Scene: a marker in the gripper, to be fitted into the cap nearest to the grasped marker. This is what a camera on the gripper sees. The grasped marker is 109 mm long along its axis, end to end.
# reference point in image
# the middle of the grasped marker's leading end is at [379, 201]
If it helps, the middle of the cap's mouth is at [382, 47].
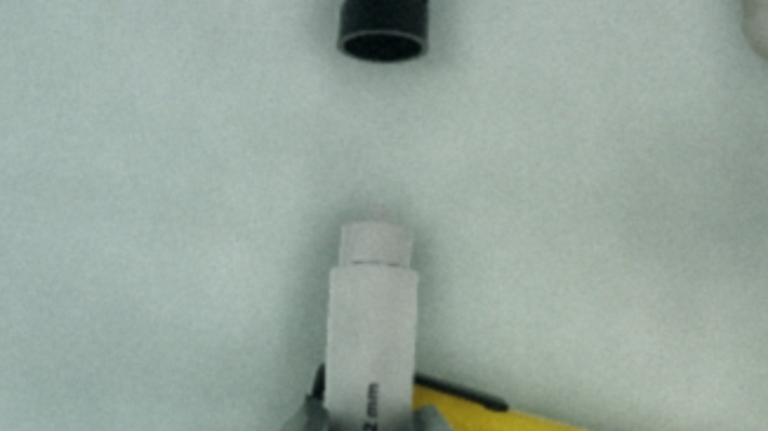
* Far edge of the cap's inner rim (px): [382, 61]
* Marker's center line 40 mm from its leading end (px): [369, 422]
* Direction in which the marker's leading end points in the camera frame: [0.05, -0.99, 0.13]
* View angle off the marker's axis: 75 degrees
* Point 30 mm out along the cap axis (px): [376, 216]
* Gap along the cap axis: 26.7 mm
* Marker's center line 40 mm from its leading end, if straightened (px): [371, 421]
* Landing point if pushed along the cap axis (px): [385, 56]
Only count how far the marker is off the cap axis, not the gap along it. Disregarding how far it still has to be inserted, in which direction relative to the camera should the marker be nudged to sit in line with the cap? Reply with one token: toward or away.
toward
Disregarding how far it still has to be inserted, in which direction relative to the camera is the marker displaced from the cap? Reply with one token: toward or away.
away
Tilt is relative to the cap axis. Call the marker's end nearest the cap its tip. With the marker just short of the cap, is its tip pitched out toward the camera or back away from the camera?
Back away from the camera
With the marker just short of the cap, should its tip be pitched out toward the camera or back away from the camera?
Out toward the camera
